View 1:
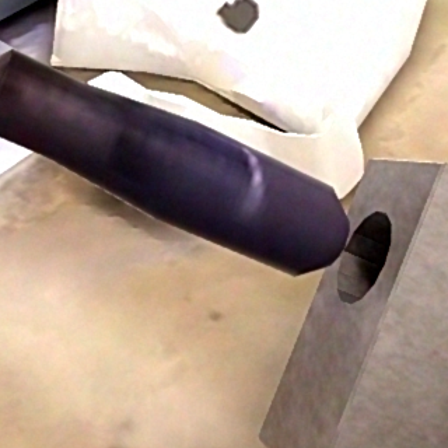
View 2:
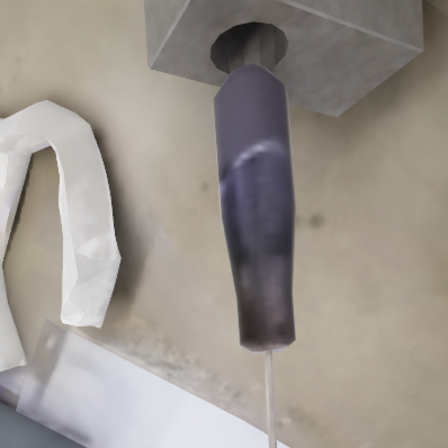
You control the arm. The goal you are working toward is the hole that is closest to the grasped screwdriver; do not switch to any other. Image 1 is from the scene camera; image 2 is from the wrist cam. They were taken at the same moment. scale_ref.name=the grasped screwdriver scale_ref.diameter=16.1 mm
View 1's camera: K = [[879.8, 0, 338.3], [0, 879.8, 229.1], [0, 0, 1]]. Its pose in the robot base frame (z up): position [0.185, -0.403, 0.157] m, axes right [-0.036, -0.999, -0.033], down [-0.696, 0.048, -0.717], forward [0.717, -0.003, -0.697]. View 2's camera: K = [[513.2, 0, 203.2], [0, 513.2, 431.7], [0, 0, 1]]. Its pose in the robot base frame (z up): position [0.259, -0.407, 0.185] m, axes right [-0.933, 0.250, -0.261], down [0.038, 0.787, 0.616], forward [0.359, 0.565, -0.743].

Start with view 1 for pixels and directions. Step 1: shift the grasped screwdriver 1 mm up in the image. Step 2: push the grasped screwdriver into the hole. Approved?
No. That move goes the wrong way. Tilt the grasped screwdriver's back end 3.3 degrees away from the camera, pivoting on its leading end. Shift the grasped screwdriver 1 mm down in the image. Then slide it straight in.
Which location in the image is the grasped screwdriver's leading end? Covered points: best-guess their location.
[332, 241]
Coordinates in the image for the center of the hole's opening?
[363, 257]
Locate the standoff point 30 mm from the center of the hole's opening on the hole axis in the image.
[198, 188]
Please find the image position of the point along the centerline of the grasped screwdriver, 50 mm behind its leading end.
[36, 107]
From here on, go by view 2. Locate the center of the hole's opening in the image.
[248, 50]
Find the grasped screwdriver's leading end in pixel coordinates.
[248, 80]
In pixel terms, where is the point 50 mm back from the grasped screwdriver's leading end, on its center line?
[264, 315]
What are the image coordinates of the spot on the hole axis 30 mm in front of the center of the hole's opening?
[256, 195]
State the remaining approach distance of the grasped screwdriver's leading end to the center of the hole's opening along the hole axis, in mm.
6 mm
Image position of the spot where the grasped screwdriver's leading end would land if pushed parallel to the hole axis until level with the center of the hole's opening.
[246, 50]
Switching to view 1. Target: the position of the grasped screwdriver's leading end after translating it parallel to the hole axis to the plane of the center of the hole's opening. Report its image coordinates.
[364, 254]
